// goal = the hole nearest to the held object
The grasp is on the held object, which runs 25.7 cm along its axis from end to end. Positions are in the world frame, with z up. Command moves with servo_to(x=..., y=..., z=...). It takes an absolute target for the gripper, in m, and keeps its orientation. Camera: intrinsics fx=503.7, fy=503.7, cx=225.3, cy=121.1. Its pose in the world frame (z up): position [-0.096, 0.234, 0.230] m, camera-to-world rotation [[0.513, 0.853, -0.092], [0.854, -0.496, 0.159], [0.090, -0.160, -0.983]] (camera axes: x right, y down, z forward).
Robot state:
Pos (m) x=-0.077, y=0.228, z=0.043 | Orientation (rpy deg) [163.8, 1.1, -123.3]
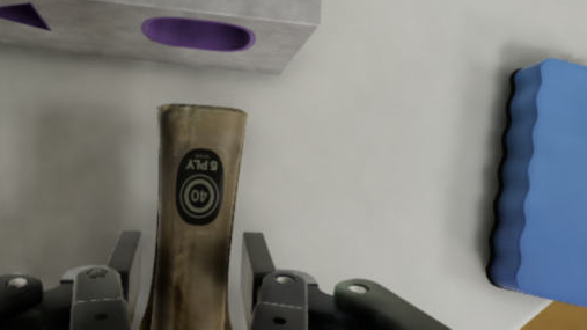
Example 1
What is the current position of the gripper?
x=-0.077, y=0.228, z=0.043
